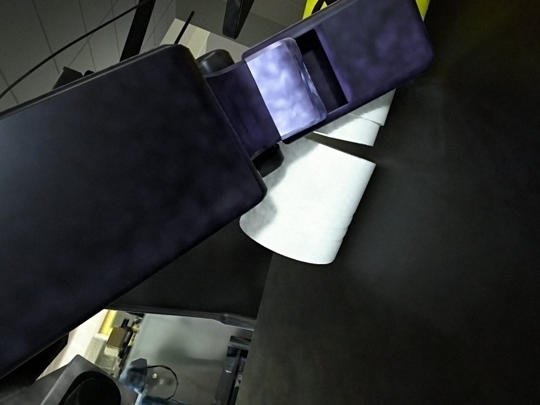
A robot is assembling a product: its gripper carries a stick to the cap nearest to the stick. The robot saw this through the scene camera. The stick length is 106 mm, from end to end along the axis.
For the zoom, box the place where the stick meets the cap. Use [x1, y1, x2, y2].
[230, 70, 400, 240]
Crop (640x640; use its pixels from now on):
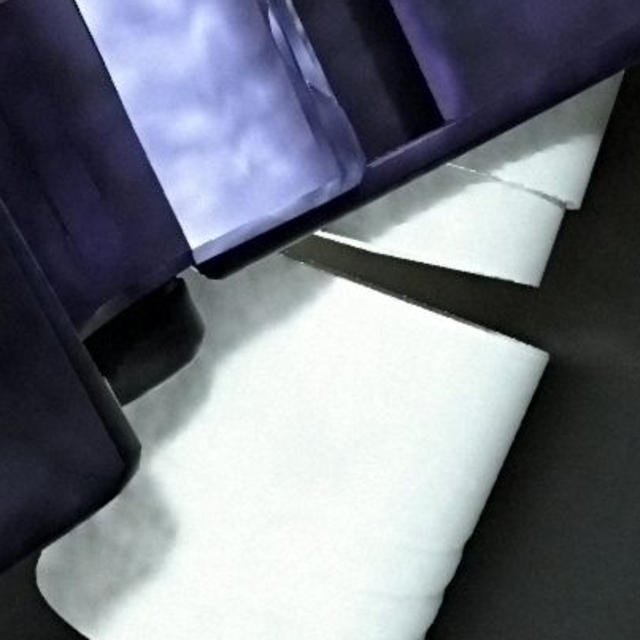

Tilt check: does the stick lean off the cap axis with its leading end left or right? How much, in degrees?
6° right

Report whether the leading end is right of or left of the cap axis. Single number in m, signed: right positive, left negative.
0.0004

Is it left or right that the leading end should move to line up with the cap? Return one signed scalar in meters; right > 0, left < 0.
-0.0004

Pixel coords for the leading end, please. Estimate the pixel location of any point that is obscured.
(372, 251)

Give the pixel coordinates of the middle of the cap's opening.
(355, 280)

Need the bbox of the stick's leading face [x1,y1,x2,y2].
[212, 210, 537, 293]

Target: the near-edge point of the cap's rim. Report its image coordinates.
(354, 282)

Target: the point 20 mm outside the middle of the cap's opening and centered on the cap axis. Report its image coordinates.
(461, 14)

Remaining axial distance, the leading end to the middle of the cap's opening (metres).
0.0024 m

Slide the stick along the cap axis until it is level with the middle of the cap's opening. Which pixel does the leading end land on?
(360, 281)

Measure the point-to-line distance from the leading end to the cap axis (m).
0.0004

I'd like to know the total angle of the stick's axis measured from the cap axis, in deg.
6
